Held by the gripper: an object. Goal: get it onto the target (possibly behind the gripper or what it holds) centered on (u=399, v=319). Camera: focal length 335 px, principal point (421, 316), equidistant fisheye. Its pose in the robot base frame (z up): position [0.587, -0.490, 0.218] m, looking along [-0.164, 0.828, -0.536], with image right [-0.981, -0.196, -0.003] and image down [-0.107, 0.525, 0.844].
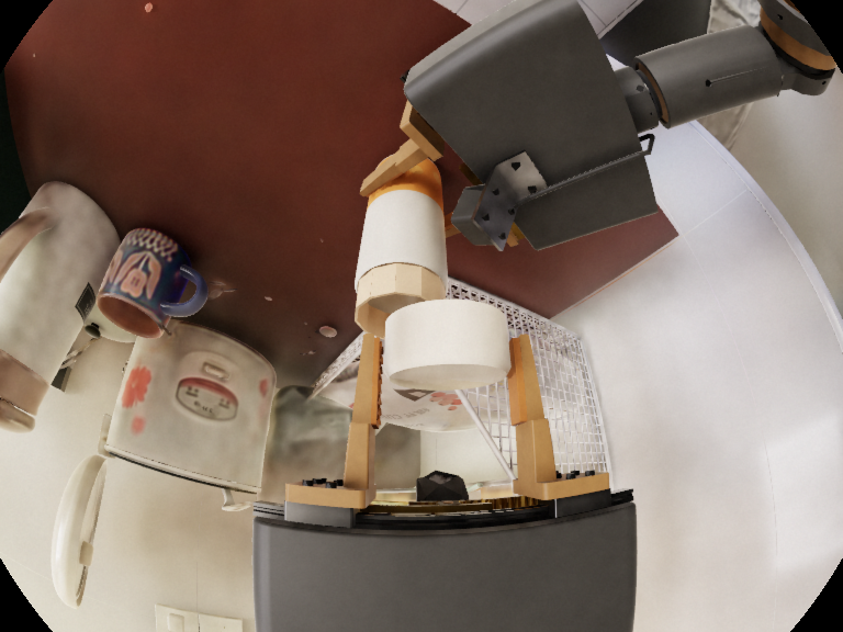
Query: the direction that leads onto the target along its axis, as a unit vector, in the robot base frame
[0.00, 0.00, -1.00]

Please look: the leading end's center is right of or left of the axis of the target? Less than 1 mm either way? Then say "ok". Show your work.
Leading end at (446, 325), target at (399, 319)
Gap along the axis ≈ 17.7 mm
Pushed straight on, it lands at (444, 292)
Its miss has a component of 44.5 px right
Scale that way ≈ 2.07 px/mm
Offset = 44.5 / 2.07 = 21.5 mm
Final answer: Right

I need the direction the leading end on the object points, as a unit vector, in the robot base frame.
[0.04, -0.15, -0.99]

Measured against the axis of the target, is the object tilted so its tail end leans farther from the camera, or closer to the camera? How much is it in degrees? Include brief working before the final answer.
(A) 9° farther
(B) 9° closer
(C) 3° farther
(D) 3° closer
If it were straight, the object would be seen about 59° from end-on
It's seen about 68° from end-on
Its tail end leans 68 - 59 = 9° farther from the camera, so its leading end points closer to the camera
Final answer: A

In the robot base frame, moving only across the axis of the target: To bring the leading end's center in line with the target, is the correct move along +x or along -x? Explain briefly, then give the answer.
Move right ≈ -21.5 mm, along [-0.98, -0.19, 0.00]
Move farther from the camera ≈ 23.9 mm, along [-0.19, 0.98, 0.00]
x: -21.5 × -0.98 + 23.9 × -0.19 = 16.5 mm
Final answer: +x

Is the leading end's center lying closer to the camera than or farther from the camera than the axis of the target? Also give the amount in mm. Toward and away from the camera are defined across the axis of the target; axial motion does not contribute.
23.9 mm closer
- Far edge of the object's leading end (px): (442, 344)
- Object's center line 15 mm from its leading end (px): (447, 359)
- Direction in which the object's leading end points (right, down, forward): [-0.01, -0.92, 0.40]
